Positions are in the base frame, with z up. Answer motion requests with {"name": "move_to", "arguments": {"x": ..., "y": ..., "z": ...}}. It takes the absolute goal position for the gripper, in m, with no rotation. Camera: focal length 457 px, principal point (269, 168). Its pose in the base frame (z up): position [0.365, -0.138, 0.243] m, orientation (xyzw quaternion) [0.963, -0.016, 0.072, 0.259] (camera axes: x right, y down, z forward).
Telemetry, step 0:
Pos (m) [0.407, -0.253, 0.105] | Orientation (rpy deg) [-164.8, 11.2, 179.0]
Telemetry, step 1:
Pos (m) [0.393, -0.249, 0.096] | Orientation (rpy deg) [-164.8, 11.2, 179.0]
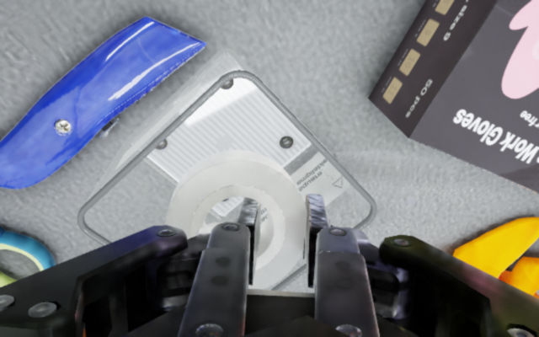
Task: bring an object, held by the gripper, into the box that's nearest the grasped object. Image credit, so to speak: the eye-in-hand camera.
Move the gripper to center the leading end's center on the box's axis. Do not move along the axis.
{"name": "move_to", "arguments": {"x": 0.393, "y": -0.257, "z": 0.096}}

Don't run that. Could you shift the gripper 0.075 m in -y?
{"name": "move_to", "arguments": {"x": 0.393, "y": -0.324, "z": 0.096}}

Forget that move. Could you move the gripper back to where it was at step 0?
{"name": "move_to", "arguments": {"x": 0.407, "y": -0.253, "z": 0.105}}
